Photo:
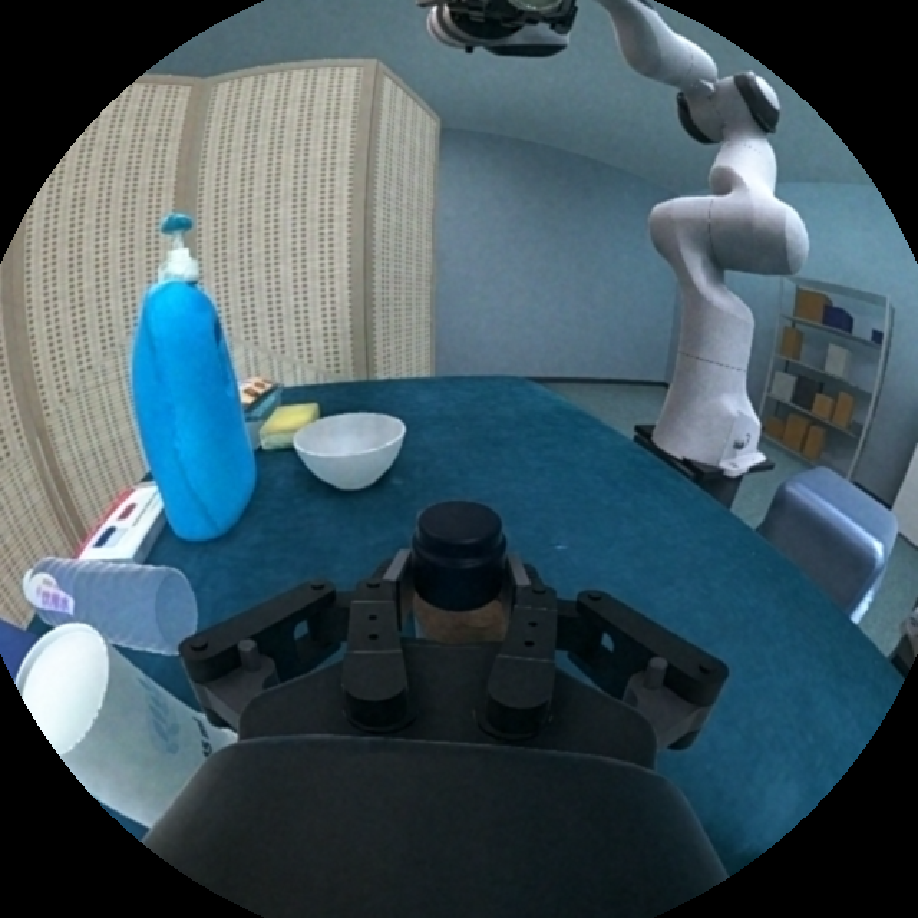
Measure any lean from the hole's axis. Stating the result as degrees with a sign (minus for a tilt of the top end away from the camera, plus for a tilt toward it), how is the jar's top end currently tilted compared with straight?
-7°
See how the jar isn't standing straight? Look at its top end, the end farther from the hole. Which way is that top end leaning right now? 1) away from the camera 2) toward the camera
1
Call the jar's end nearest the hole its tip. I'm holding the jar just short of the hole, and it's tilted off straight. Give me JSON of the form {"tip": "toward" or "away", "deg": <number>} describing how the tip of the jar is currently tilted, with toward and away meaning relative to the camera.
{"tip": "toward", "deg": 7}
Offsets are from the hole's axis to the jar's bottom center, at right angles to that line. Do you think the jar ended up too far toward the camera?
Yes
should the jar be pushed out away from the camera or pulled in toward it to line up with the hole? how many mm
pushed out away from the camera, 20.6 mm
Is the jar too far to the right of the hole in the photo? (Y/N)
N
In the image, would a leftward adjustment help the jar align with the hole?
No
